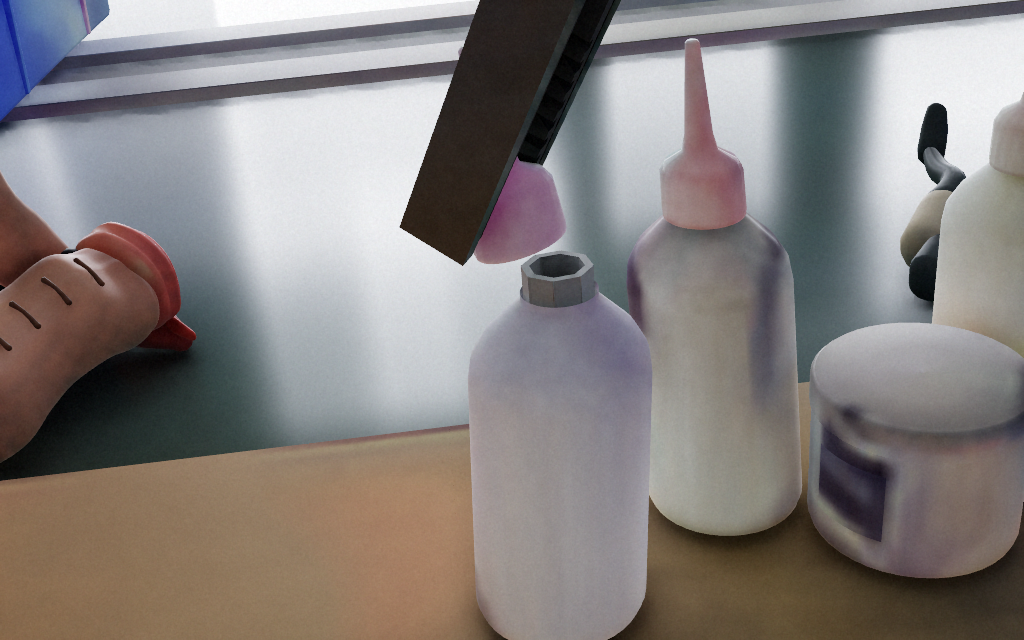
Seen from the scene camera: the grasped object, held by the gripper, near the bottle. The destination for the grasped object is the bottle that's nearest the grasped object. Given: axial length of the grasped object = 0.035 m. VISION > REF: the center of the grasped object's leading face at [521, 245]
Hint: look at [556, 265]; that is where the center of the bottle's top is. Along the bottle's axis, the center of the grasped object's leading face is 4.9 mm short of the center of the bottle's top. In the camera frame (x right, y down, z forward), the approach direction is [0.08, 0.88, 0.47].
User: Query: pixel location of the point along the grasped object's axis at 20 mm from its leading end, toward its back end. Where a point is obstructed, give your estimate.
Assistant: [488, 134]
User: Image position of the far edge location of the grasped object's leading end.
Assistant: [522, 232]
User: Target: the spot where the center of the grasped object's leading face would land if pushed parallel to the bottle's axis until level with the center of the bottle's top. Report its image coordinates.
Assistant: [524, 271]
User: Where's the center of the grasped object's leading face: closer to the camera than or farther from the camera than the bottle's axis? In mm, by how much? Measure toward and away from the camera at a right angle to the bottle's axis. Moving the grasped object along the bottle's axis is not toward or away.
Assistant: 1.5 mm closer
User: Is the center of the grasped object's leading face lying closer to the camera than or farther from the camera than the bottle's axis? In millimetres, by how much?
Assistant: 1.5 mm closer
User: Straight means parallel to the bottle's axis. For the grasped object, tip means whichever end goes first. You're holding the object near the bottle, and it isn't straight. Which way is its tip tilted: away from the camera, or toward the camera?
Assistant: toward
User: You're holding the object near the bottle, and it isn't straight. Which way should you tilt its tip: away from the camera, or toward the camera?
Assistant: away
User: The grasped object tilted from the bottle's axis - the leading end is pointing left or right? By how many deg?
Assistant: 11 deg right
